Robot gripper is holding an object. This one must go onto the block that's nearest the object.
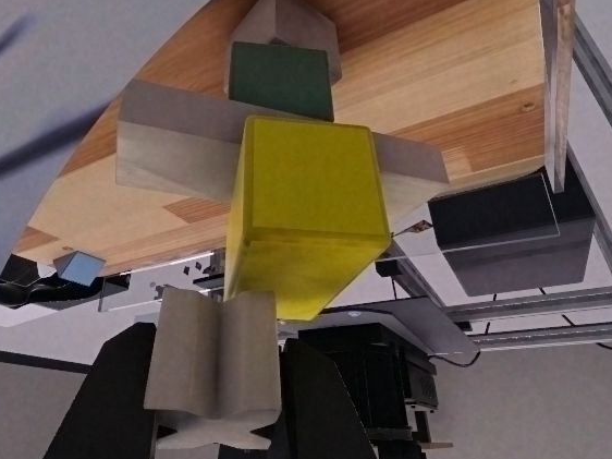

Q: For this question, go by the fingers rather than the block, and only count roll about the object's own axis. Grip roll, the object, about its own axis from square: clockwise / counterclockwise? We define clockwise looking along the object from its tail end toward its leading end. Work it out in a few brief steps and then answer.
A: Across its leading end, its midline runs from (168, 315) to (272, 318)
Square in the fingers, that would run from (168, 313) to (271, 320)
So it's rolled about 5° counterclockwise
Answer: Counterclockwise
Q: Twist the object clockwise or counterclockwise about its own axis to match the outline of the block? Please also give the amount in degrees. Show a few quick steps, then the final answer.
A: Across its leading end, its midline runs from (168, 315) to (272, 318)
Matched to the block, that would run from (168, 314) to (271, 320)
So it's rolled about 4° counterclockwise
Answer: Clockwise, 4 degrees
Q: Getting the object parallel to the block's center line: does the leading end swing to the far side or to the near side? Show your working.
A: If it were straight, the object would be seen about 77° from end-on
It's seen about 61° from end-on
Its tail end leans 77 - 61 = 16° to the near side, so its leading end points to the far side
Answer: Near side
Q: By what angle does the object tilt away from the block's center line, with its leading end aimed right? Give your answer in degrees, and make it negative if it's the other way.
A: -1
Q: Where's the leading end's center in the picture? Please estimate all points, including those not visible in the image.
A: (220, 317)
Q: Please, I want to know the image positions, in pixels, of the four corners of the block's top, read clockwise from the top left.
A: (243, 236), (395, 245), (313, 321), (222, 317)
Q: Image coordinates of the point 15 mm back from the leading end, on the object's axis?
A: (216, 381)
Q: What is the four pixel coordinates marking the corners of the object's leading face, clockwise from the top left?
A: (163, 286), (277, 289), (268, 342), (172, 340)
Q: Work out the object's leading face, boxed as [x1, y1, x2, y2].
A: [163, 286, 277, 342]
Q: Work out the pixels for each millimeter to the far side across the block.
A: 1.3
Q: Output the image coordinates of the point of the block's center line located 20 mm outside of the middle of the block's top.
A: (290, 380)
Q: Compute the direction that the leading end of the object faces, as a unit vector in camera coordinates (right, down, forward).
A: [-0.01, -0.69, 0.73]
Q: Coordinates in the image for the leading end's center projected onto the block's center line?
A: (288, 316)
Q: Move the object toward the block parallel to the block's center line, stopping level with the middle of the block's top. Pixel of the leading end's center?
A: (222, 290)
